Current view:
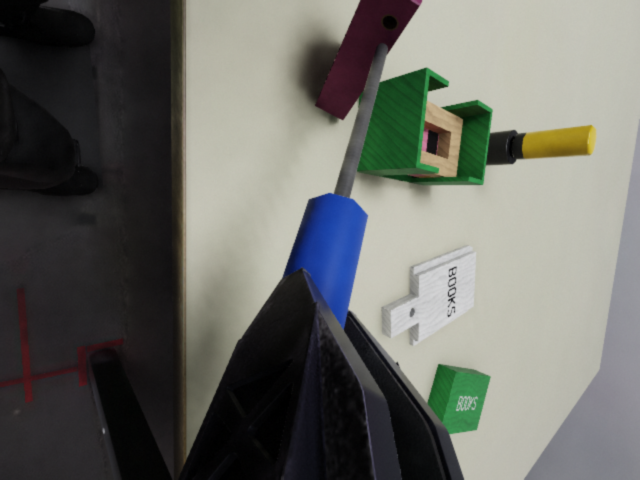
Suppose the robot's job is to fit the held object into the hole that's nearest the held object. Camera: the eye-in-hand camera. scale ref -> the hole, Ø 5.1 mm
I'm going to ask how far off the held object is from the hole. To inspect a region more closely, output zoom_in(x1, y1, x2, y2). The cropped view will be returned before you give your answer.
zoom_in(280, 0, 440, 160)
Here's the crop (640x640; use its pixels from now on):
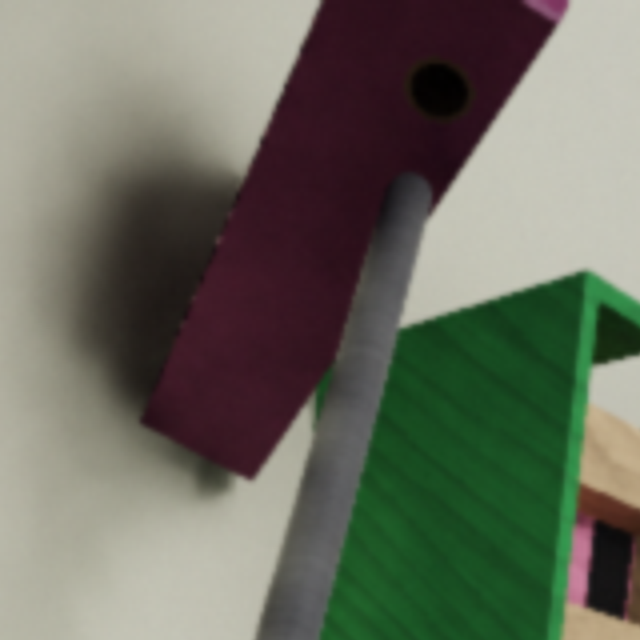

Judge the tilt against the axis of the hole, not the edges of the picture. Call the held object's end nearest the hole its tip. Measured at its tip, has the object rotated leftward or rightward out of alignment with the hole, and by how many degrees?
Leftward, 4°

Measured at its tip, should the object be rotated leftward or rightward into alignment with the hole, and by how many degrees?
Rightward, 4°

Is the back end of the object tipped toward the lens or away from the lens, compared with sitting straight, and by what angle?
Toward the lens, 20°

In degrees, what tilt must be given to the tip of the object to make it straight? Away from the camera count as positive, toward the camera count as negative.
-20°

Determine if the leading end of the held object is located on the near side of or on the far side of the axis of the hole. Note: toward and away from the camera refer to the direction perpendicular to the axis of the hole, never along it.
Far side

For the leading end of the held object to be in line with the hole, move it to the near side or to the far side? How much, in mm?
9.2 mm to the near side

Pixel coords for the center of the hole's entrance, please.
[438, 90]

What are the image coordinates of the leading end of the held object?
[410, 187]

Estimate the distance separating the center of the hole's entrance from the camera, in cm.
13.6 cm

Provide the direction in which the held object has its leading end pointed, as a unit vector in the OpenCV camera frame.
[0.24, -0.83, 0.49]

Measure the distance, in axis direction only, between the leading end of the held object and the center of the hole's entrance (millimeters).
1.5

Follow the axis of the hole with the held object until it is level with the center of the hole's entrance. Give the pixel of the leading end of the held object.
[416, 174]

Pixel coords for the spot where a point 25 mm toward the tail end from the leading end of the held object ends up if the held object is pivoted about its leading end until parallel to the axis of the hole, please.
[317, 414]
